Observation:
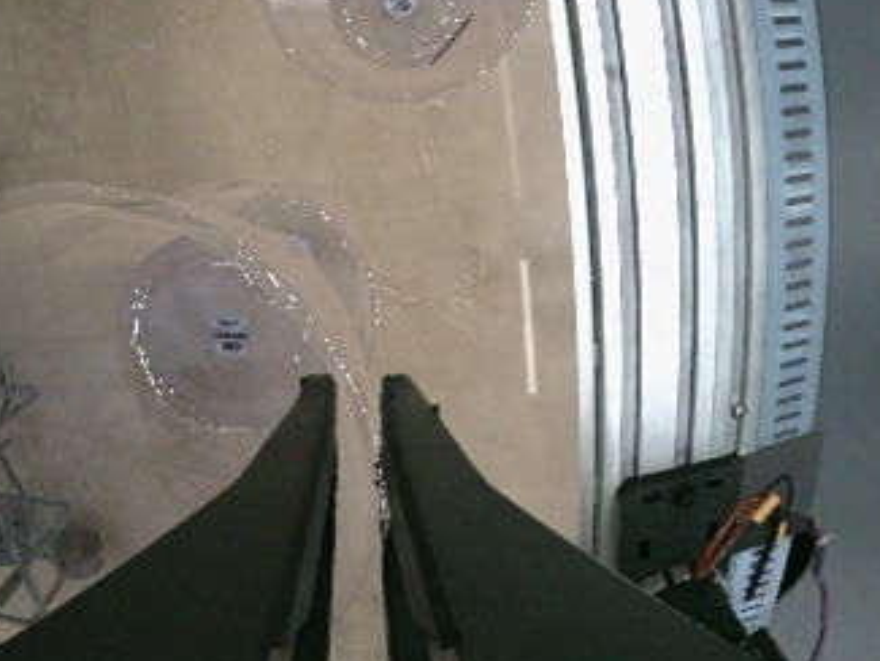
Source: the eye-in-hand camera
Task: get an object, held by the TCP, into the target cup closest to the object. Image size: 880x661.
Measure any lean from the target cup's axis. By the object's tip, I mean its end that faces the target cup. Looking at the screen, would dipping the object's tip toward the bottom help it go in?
No
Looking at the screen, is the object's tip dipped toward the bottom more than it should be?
Yes
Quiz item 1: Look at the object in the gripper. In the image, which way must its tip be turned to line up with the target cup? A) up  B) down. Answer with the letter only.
A
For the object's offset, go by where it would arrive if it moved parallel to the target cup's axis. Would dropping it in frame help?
Yes
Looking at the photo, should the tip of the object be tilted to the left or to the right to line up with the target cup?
To the right.
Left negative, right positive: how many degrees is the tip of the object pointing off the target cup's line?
-3°
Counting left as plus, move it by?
2.6 mm
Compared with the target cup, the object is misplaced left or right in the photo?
Right
